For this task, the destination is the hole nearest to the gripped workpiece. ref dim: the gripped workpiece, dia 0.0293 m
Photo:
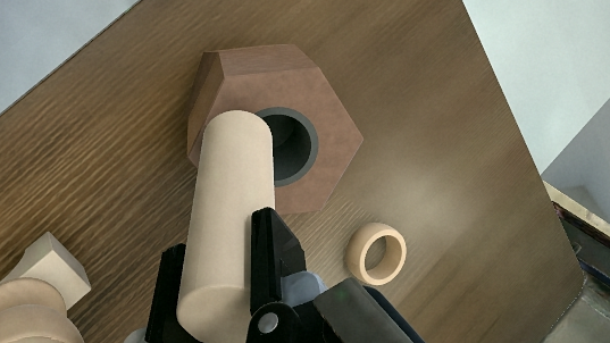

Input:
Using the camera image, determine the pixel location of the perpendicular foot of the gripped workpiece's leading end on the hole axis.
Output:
(277, 151)
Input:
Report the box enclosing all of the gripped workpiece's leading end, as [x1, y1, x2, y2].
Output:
[203, 109, 271, 165]
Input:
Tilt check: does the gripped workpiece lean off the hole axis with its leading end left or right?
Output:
right
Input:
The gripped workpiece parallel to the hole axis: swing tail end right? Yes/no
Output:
yes
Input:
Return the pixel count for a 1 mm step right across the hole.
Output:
2.3
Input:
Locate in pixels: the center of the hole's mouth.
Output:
(275, 148)
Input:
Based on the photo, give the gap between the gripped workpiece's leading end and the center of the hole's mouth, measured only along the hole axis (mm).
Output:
4 mm
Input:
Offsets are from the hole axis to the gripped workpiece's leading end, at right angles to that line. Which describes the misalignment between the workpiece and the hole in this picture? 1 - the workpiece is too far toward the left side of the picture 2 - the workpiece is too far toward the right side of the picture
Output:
1
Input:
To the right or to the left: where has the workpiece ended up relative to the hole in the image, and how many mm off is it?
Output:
To the left, 14 mm
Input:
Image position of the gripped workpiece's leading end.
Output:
(237, 138)
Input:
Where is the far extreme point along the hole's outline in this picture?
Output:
(285, 179)
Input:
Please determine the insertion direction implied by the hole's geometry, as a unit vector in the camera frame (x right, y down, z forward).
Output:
[-0.04, -0.39, 0.92]
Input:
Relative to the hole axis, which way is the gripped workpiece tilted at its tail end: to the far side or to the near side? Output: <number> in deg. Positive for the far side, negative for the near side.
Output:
12
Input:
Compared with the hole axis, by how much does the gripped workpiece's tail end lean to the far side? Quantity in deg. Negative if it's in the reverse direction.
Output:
12
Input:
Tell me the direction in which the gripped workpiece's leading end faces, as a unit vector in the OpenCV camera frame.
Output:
[0.06, -0.60, 0.79]
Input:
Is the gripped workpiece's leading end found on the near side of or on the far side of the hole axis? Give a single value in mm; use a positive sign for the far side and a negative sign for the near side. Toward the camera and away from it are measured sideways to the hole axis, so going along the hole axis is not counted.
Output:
-12
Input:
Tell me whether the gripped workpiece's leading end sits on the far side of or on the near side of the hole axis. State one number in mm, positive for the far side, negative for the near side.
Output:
-12
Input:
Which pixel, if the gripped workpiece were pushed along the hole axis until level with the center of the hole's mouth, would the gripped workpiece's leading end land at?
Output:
(236, 135)
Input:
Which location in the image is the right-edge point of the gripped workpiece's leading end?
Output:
(271, 131)
